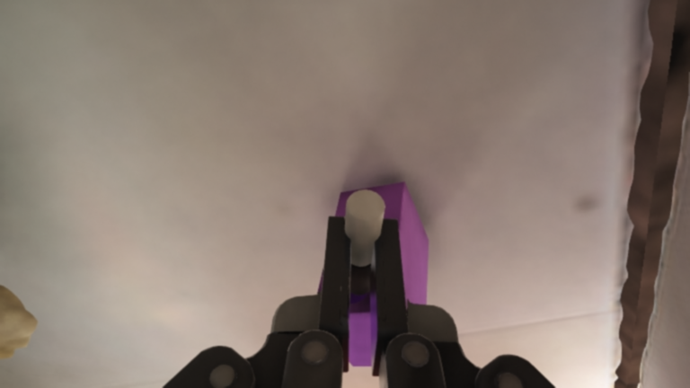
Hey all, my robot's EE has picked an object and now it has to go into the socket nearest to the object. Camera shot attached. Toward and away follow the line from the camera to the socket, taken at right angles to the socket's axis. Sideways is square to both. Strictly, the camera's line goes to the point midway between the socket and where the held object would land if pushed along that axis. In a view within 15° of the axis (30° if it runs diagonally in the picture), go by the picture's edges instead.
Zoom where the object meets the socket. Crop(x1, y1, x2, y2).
crop(260, 180, 430, 350)
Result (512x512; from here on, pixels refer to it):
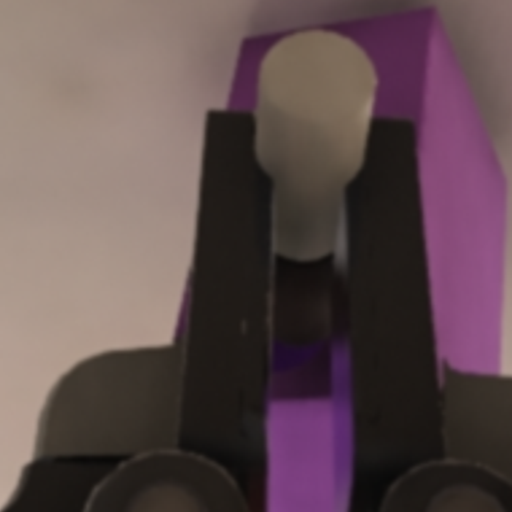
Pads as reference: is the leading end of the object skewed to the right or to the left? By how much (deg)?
Right, 2 deg
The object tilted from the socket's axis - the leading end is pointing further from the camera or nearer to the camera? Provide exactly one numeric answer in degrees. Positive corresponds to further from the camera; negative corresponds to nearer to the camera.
19
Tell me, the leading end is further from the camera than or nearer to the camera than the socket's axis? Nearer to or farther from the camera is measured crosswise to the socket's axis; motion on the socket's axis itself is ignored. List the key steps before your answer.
Leading end at (299, 308), socket at (283, 330)
Gap along the axis ≈ 3.3 mm
Pushed straight in, it lands at (309, 324)
Its miss has a component of 9.4 px nearer to the camera
Scale that way ≈ 6.93 px/mm
Offset = 9.4 / 6.93 = 1.4 mm
=> Nearer
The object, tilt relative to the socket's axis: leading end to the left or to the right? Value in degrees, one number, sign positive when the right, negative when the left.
-14
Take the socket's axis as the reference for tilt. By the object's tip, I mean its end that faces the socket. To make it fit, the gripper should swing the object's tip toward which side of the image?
Right
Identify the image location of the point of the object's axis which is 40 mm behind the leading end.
(304, 104)
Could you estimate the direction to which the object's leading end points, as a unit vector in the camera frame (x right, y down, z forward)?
[0.02, 0.60, 0.80]
